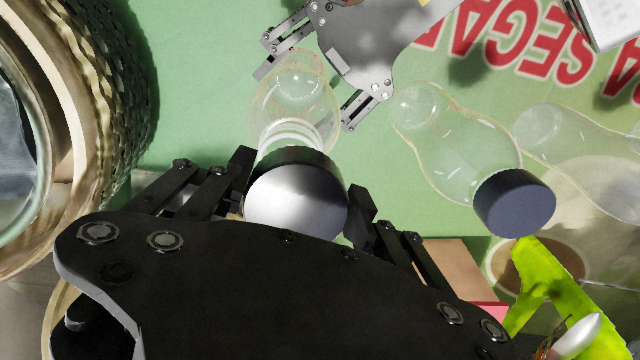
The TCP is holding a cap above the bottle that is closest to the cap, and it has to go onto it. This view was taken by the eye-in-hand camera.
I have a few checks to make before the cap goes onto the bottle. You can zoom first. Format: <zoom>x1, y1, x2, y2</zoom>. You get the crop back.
<zoom>220, 70, 420, 270</zoom>
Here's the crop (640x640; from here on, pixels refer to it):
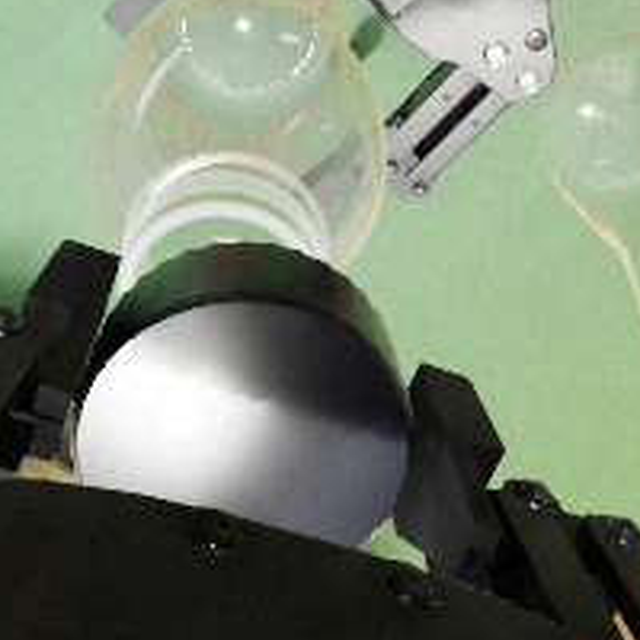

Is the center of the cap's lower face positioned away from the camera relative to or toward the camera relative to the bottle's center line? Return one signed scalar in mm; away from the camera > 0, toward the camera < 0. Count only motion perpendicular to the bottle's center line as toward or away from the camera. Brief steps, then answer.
Leading end at (246, 386), bottle at (221, 302)
Gap along the axis ≈ 31.5 mm
Pushed straight on, it lands at (251, 281)
Its miss has a component of 23.1 px toward the camera
Scale that way ≈ 5.6 px/mm
Offset = 23.1 / 5.6 = 4.1 mm
Final answer: -4.1

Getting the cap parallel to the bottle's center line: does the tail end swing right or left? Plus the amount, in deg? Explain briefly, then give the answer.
Leading end at (246, 386)
10 mm back along its center line: (245, 423)
If it were straight, that would be at (243, 429)
The difference has a component of 0.7 px right
At about 8.16 px/mm, that's 0.7 / 8.16 = 0.1 mm
Its tail end leans asin(0.1 / 10) = 1° that way, so its leading end points left
Final answer: 1° left

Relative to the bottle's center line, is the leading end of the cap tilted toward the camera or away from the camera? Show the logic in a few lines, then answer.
Leading end at (246, 386)
10 mm back along its center line: (245, 423)
If it were straight, that would be at (243, 429)
The difference has a component of 6.5 px toward the camera
At about 6.75 px/mm, that's 6.5 / 6.75 = 1.0 mm
Its tail end leans asin(1.0 / 10) = 6° that way, so its leading end points away from the camera
Final answer: Away

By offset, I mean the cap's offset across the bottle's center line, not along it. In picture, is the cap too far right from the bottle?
Yes
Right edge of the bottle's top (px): (325, 310)
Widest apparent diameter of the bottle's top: 209 px
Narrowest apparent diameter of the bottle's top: 183 px
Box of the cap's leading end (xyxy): [91, 241, 397, 514]
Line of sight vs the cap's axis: 27°
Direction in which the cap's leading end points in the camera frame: [-0.06, -0.42, 0.91]
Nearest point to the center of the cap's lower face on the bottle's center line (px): (210, 410)
